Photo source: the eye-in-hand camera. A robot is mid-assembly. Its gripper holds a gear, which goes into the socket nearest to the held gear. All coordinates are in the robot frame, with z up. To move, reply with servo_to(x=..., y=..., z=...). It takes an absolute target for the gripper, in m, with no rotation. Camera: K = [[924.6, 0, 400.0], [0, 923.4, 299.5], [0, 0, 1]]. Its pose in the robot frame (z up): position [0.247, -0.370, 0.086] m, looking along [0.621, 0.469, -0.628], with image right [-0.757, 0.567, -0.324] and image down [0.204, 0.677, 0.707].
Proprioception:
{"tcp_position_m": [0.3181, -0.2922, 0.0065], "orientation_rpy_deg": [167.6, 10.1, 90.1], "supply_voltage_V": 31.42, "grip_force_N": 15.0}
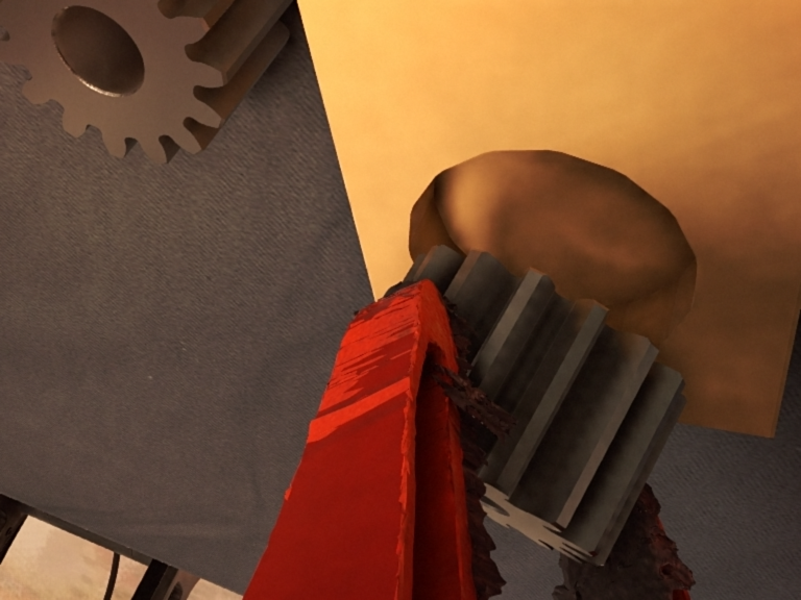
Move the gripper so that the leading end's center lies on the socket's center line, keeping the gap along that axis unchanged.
servo_to(x=0.3202, y=-0.2944, z=0.0065)

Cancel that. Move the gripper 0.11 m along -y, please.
servo_to(x=0.3181, y=-0.4022, z=0.0065)
